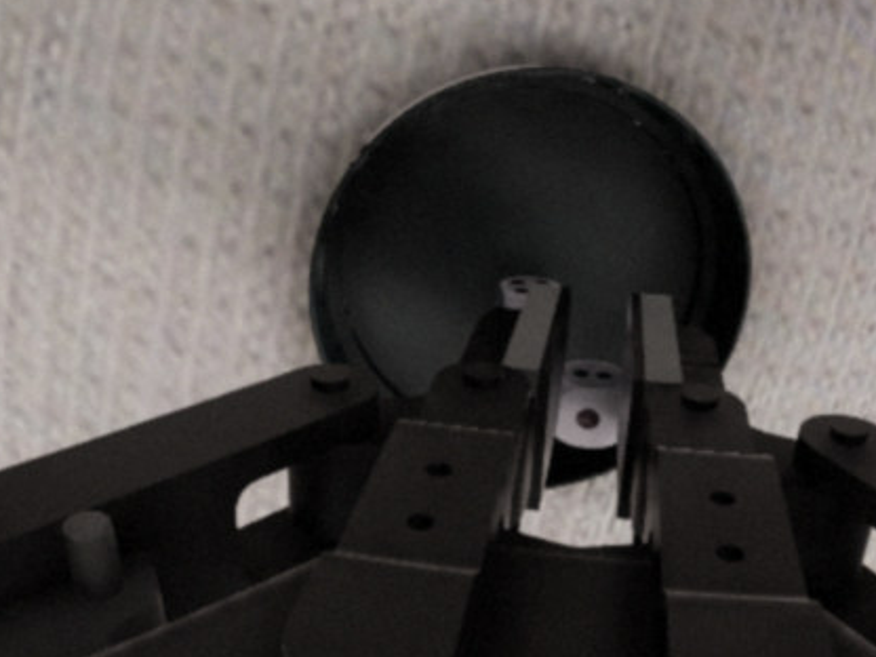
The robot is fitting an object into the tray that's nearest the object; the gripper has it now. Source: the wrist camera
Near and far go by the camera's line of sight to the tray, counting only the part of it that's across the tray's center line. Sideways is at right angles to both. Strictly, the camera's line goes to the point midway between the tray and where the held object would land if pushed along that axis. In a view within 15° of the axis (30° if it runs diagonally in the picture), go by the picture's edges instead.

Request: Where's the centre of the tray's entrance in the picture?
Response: [539, 296]

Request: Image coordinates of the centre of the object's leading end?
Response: [591, 388]

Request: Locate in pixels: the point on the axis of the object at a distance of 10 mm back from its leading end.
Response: [588, 415]

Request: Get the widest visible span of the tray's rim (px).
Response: 436 px

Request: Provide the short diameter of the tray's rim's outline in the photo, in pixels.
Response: 402 px

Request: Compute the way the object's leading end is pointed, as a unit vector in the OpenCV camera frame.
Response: [0.04, -0.28, 0.96]

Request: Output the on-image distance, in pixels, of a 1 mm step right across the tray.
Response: 5.6

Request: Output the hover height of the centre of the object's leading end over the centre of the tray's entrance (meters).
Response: 0.006 m

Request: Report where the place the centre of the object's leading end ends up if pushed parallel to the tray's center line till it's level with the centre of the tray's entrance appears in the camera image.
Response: [583, 375]

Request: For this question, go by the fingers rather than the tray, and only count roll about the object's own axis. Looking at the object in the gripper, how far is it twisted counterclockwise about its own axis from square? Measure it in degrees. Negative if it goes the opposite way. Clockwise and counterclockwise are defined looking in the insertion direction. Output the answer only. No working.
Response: 0

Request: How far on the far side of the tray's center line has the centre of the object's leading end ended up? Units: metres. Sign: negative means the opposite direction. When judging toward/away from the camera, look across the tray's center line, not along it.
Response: 0.018

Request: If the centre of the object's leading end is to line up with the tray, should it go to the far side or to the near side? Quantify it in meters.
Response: Near side, 0.018 m

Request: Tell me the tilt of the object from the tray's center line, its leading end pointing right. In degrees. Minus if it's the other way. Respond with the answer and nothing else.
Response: 15

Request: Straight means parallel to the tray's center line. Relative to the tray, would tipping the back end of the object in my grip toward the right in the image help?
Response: Yes

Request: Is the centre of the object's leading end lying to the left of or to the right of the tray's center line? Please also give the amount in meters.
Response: 0.000 m

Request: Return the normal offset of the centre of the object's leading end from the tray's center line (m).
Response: 0.018 m
